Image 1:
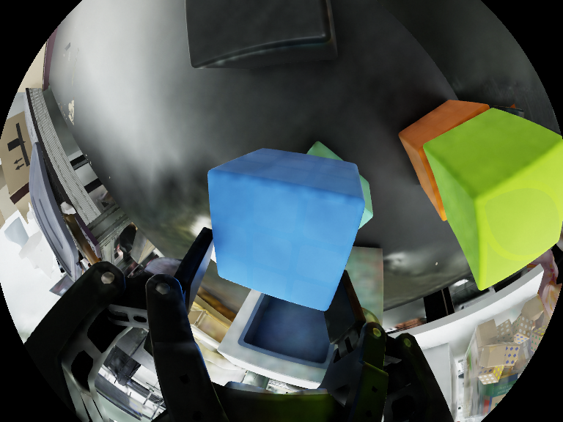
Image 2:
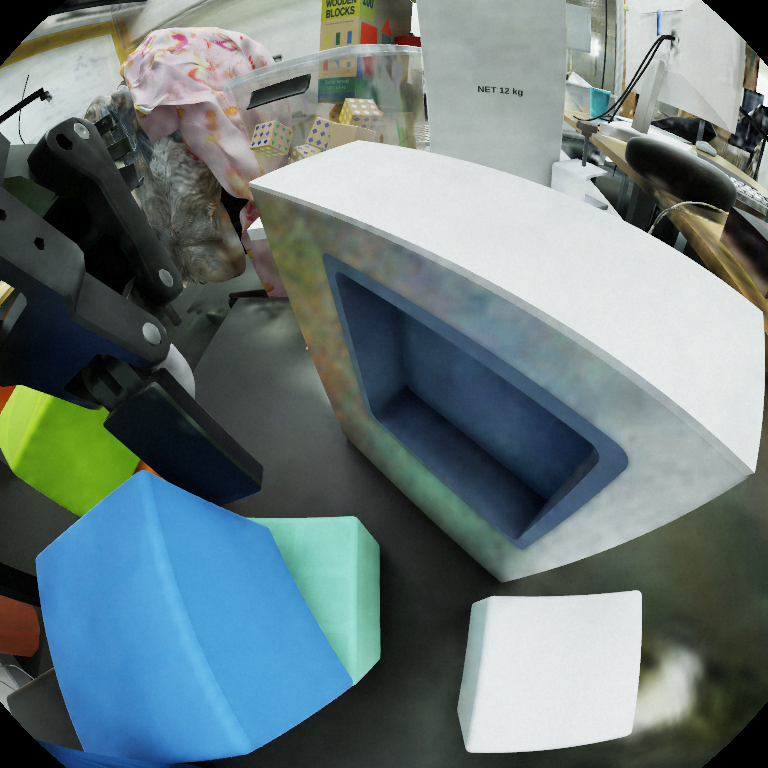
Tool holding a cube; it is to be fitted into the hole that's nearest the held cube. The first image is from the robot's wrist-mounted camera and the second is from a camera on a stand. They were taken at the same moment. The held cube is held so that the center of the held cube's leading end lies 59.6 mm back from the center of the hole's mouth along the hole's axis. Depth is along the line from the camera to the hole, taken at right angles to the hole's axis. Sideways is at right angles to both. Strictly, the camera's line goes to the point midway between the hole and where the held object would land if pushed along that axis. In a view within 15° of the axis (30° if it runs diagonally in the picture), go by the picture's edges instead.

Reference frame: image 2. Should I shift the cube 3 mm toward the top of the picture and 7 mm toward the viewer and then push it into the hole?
No. Swing the cube's rear end 8 degrees toward the bottom of the picture and 10 degrees toward the viewer, pivoting on its leading end. Then make that move, and slide it straight in.
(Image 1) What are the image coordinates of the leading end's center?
(284, 261)
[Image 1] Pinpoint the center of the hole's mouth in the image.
(293, 320)
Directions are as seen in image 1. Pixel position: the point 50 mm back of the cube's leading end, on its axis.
(294, 179)
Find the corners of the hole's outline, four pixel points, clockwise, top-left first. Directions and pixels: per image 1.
(269, 284), (340, 296), (324, 364), (240, 340)
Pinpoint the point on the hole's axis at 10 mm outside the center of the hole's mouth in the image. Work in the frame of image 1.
(291, 314)
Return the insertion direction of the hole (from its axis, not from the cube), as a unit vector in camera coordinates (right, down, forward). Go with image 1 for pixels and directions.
[0.14, 0.85, 0.51]
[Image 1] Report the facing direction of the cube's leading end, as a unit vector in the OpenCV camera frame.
[-0.08, 0.88, 0.47]
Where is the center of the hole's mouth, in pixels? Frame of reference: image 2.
(441, 428)
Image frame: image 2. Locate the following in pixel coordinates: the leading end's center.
(259, 603)
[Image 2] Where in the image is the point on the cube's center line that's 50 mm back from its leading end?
(138, 656)
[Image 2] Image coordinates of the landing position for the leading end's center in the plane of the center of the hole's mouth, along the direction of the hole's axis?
(444, 445)
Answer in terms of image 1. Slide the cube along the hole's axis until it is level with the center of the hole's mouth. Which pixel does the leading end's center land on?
(294, 312)
